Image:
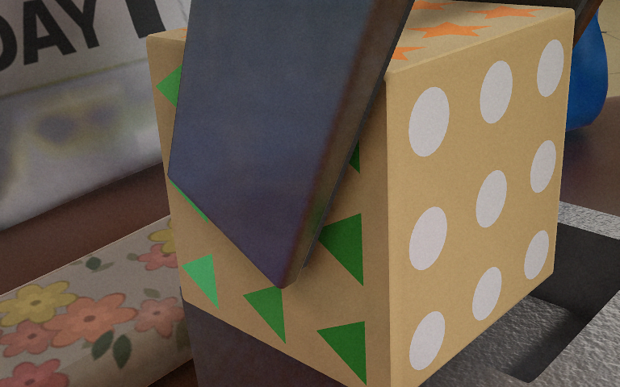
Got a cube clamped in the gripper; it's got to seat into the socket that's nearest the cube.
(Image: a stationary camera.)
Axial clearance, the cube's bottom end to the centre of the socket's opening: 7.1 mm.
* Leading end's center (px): (368, 288)
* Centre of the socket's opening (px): (477, 265)
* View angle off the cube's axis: 59°
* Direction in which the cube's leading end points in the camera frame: [0.06, 0.92, 0.39]
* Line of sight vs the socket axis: 58°
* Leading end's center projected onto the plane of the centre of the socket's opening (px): (369, 317)
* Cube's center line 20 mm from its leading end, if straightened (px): (363, 202)

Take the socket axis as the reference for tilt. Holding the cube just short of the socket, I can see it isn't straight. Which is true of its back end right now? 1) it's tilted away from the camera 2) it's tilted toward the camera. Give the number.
1

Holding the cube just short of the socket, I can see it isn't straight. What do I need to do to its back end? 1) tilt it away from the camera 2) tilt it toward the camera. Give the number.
2

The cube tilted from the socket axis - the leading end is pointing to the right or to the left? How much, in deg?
1° left

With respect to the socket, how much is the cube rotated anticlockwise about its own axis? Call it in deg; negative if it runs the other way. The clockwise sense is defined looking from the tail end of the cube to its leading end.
+1

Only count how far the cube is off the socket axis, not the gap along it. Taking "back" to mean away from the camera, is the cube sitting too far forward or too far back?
too far forward

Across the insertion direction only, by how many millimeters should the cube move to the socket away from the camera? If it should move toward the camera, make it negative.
+20.8 mm
